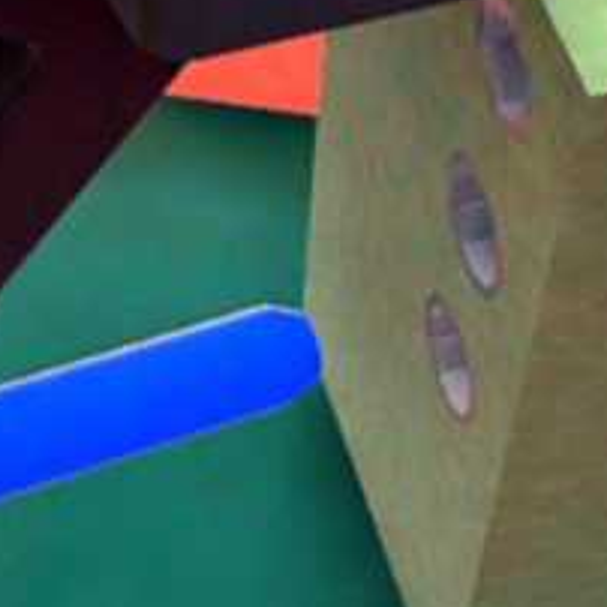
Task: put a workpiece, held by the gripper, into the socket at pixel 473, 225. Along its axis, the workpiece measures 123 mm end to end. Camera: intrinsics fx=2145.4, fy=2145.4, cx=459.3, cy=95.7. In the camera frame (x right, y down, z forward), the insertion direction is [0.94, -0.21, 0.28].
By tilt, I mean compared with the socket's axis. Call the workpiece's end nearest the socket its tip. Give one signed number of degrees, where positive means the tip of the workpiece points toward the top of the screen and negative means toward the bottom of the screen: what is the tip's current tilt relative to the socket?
3
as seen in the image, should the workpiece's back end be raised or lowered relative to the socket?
it should be raised.
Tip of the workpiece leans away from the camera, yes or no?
Yes
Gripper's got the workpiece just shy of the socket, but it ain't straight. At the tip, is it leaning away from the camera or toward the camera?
Away
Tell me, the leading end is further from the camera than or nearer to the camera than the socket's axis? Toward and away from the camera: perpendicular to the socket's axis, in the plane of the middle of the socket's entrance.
further
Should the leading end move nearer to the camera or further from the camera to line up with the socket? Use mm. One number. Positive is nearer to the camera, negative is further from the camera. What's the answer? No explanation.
9.9
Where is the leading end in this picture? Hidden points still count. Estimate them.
(306, 345)
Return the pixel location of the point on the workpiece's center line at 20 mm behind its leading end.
(60, 423)
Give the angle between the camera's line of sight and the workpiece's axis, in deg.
71°
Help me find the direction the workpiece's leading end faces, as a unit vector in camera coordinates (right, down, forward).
[0.87, -0.24, 0.42]
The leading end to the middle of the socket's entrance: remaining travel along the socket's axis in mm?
12.5 mm
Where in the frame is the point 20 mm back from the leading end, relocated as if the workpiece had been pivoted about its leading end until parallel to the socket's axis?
(50, 409)
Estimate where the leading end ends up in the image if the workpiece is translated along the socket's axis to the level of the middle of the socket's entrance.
(457, 307)
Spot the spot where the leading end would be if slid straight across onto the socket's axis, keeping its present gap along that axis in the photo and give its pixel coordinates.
(313, 264)
